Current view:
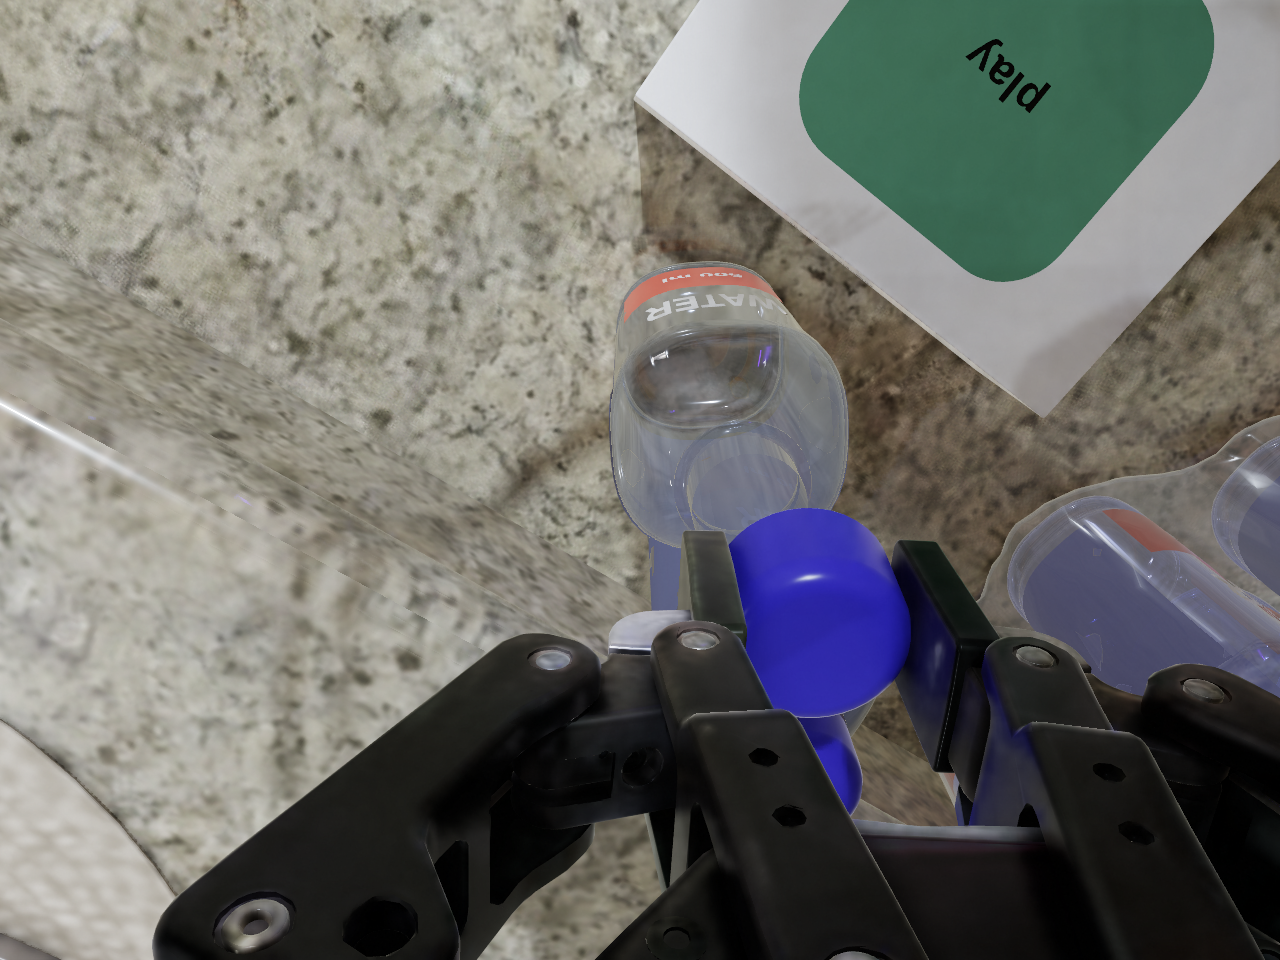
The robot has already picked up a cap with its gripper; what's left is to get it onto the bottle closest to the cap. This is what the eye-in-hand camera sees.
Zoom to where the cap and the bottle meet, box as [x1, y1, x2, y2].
[660, 380, 1000, 720]
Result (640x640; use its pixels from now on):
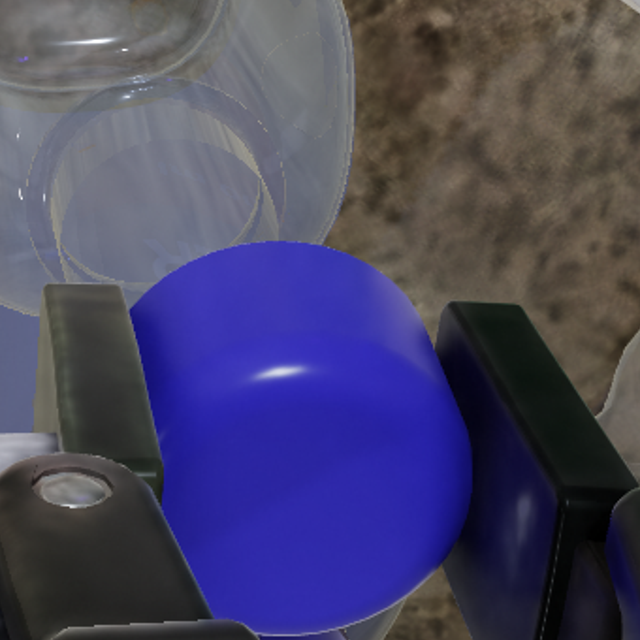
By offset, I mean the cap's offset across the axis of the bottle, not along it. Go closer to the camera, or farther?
Farther.
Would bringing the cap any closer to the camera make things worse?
Yes
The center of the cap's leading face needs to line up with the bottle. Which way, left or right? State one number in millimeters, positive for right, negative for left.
-4.8
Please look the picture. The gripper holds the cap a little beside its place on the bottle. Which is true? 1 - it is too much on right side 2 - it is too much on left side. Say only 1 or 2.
1
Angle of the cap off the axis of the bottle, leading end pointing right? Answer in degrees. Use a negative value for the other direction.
3.0
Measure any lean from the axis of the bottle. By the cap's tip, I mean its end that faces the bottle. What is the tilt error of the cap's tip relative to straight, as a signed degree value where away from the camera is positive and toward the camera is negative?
-5.7°
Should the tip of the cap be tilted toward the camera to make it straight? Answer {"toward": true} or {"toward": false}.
{"toward": false}
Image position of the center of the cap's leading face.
(265, 385)
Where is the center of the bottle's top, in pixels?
(168, 244)
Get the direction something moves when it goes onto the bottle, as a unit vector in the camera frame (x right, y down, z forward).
[-0.01, -0.35, 0.94]
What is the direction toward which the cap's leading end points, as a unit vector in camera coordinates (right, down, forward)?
[0.01, -0.45, 0.89]
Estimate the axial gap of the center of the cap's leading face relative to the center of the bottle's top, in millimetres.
41.6 mm
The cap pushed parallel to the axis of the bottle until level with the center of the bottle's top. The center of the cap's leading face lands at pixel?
(205, 221)
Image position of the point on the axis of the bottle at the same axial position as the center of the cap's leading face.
(220, 411)
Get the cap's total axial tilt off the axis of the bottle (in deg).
6.4°
